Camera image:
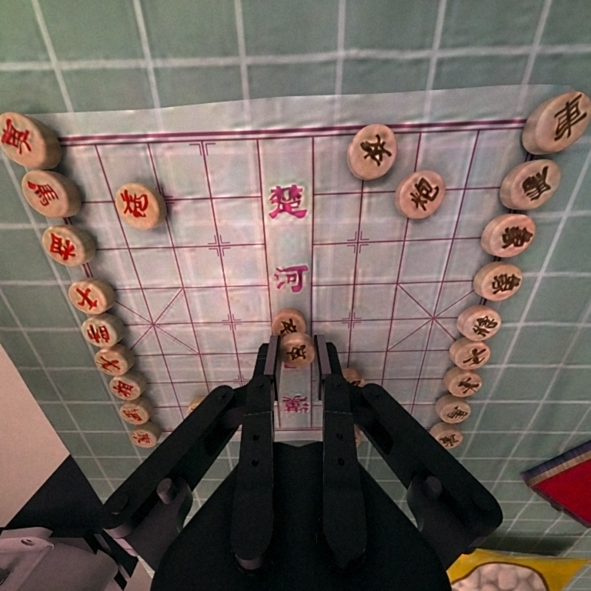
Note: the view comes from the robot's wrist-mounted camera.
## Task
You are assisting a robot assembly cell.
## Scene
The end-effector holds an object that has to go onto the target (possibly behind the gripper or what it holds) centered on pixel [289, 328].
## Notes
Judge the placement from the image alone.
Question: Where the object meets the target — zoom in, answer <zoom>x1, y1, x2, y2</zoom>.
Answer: <zoom>250, 290, 350, 390</zoom>
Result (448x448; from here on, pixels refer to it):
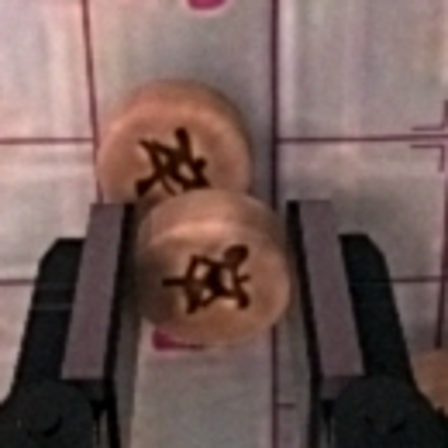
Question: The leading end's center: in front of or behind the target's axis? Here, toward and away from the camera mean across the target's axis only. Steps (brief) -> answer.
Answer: Leading end at [212, 246], target at [174, 173]
Gap along the axis ≈ 3.0 mm
Pushed straight on, it lands at [212, 235]
Its miss has a component of 60.4 px away from the viewer
Scale that way ≈ 5.29 px/mm
Offset = 60.4 / 5.29 = 11.4 mm
So: Behind
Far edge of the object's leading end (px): [209, 305]
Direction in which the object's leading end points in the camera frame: [0.01, -0.47, 0.88]
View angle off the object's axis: 40 degrees
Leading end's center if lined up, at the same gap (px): [173, 183]
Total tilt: 5 degrees
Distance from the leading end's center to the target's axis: 13.1 mm
